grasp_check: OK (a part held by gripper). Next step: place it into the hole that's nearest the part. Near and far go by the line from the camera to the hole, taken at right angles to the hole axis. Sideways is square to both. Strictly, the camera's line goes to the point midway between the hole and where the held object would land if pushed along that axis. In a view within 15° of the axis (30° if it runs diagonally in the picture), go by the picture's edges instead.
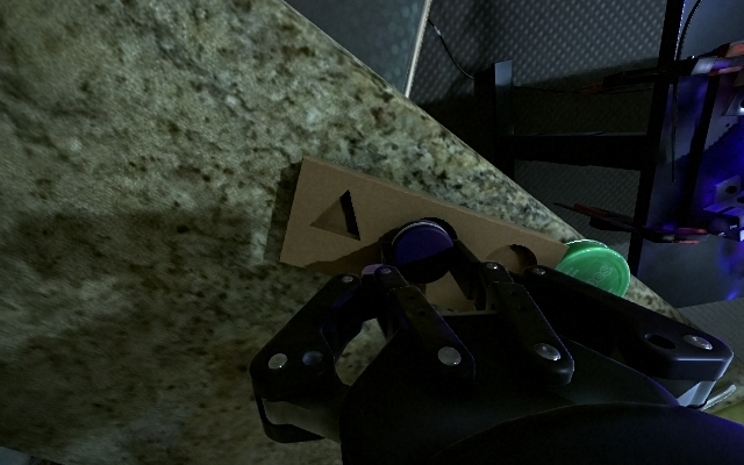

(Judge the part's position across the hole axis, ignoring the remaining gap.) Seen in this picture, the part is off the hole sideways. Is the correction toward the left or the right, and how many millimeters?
Toward the right, 5.6 mm
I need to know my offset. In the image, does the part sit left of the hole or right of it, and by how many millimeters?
Left of it, 5.6 mm
